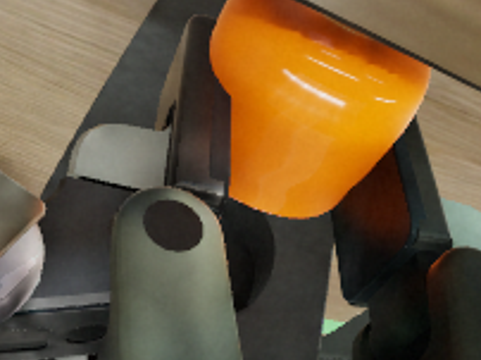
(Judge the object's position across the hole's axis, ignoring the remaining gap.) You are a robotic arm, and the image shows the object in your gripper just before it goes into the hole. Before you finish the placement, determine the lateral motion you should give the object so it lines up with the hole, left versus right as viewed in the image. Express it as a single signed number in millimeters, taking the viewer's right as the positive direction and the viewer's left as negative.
-2 mm
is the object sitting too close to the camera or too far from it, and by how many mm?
too far from the camera, 2 mm
